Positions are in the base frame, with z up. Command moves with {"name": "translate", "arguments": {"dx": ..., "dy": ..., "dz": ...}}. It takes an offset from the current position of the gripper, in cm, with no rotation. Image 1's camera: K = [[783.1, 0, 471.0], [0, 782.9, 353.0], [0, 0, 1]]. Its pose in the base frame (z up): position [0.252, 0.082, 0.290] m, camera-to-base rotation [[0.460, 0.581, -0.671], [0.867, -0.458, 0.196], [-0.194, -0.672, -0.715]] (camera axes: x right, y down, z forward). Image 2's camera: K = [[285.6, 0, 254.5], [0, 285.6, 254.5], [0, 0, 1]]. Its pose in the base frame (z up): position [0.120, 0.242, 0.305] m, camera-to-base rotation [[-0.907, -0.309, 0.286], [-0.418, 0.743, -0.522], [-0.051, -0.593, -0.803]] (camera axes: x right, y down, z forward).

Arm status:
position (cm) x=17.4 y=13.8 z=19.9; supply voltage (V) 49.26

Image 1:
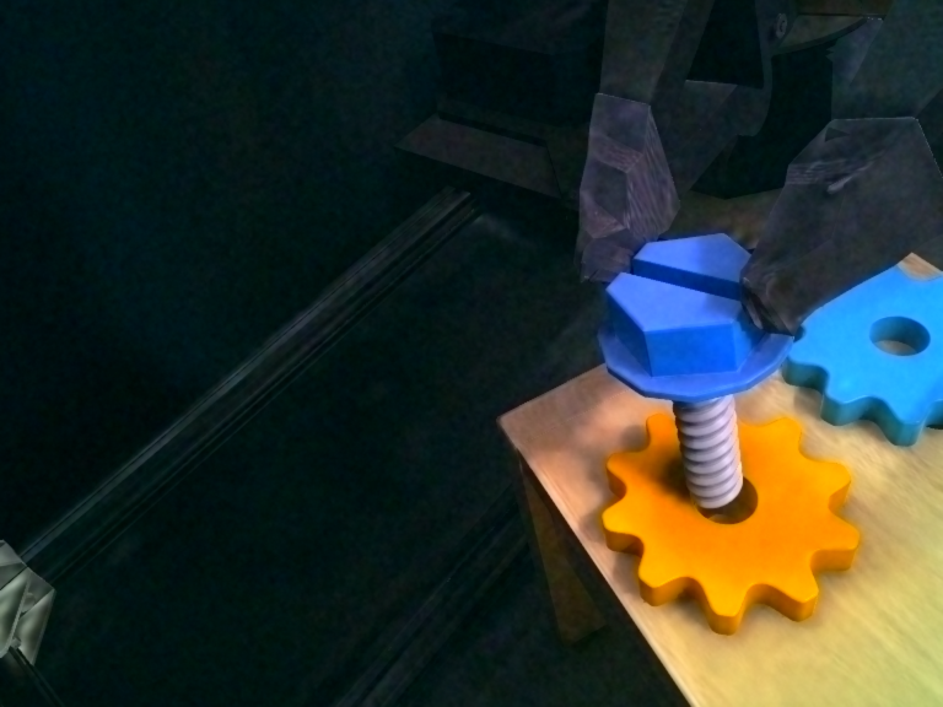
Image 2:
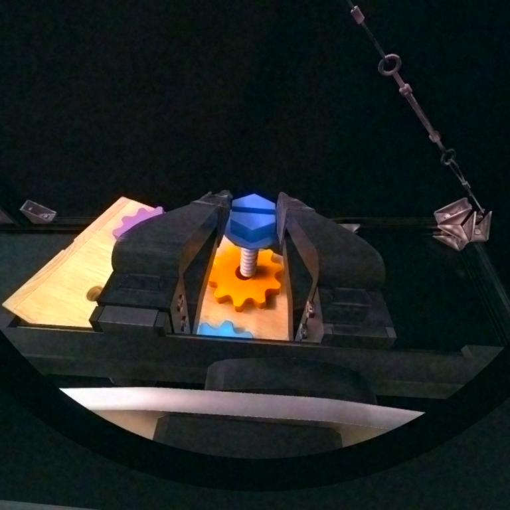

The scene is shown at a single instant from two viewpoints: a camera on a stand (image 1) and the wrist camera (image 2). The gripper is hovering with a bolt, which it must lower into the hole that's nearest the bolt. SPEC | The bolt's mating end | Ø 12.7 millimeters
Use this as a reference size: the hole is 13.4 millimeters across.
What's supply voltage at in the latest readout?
49.26 V
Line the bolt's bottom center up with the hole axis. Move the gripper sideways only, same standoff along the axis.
{"name": "translate", "arguments": {"dx": 0.2, "dy": 0.1, "dz": 0.0}}
